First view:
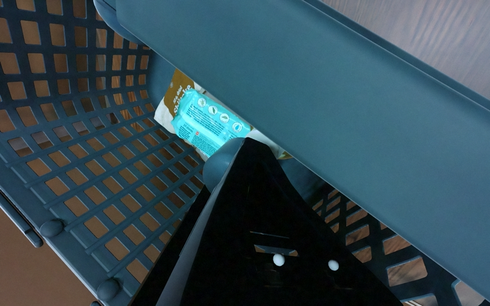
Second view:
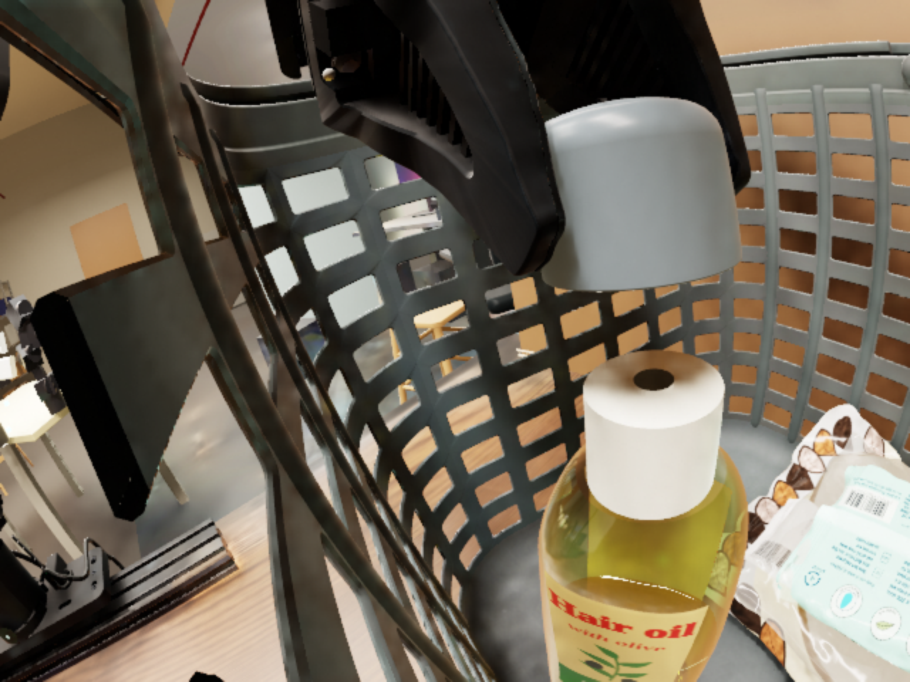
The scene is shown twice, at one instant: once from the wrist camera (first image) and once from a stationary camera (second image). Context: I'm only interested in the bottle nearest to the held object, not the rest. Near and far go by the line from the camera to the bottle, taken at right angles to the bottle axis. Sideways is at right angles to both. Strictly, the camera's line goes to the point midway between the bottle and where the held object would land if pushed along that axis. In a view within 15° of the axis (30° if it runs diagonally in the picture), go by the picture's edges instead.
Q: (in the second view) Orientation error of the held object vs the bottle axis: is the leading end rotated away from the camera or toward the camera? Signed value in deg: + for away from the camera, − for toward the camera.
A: -3
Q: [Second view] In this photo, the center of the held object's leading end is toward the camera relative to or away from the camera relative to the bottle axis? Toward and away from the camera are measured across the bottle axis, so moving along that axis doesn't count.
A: Toward
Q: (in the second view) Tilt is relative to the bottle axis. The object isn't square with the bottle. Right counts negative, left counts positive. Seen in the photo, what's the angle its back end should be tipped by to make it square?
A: -3°
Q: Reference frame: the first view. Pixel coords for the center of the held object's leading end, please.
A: [245, 162]
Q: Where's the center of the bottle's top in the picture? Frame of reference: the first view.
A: [259, 149]
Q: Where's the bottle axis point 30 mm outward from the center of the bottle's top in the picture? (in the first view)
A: [237, 169]
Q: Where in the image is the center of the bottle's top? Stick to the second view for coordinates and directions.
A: [654, 379]
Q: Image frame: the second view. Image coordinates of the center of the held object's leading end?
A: [641, 262]
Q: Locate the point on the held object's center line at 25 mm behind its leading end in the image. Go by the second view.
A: [612, 111]
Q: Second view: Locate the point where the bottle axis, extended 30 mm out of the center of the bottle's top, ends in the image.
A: [645, 218]
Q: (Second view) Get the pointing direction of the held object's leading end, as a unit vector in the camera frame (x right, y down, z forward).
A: [0.24, 0.92, 0.31]
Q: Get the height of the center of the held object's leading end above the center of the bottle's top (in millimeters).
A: 22.8 mm
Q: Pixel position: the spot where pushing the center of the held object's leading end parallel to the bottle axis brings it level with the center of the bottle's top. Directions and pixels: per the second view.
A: [647, 382]
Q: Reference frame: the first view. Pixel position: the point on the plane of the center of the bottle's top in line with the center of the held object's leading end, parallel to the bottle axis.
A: [260, 148]
